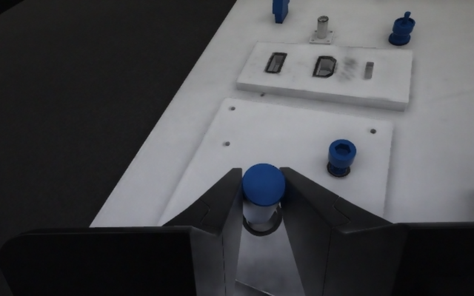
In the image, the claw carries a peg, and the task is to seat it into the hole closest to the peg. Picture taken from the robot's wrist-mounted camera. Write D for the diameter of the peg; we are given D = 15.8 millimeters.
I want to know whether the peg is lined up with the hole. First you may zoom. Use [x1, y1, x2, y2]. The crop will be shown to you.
[200, 120, 320, 240]
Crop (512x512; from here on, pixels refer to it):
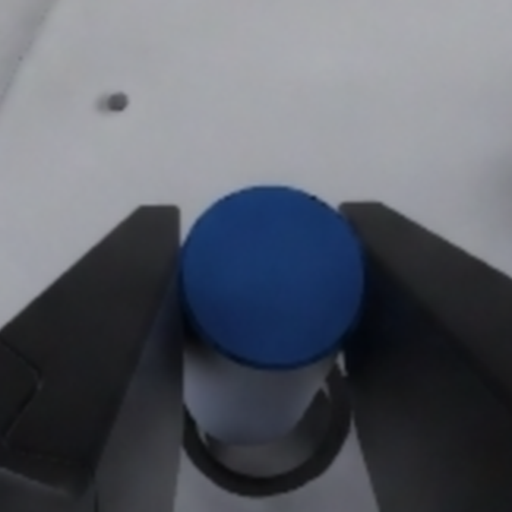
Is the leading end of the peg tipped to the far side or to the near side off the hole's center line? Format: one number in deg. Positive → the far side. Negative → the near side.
13.5
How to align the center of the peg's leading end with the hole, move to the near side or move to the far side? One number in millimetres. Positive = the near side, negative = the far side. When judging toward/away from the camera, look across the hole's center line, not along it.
3
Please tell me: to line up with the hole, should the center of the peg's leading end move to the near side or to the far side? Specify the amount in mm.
near side, 3 mm
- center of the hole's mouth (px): [262, 407]
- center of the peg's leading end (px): [245, 381]
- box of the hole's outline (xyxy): [195, 342, 331, 476]
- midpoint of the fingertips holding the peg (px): [248, 254]
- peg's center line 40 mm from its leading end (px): [266, 301]
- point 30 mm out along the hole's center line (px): [225, 306]
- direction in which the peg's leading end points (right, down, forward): [0.03, 0.39, 0.92]
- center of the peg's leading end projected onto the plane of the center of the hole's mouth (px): [248, 388]
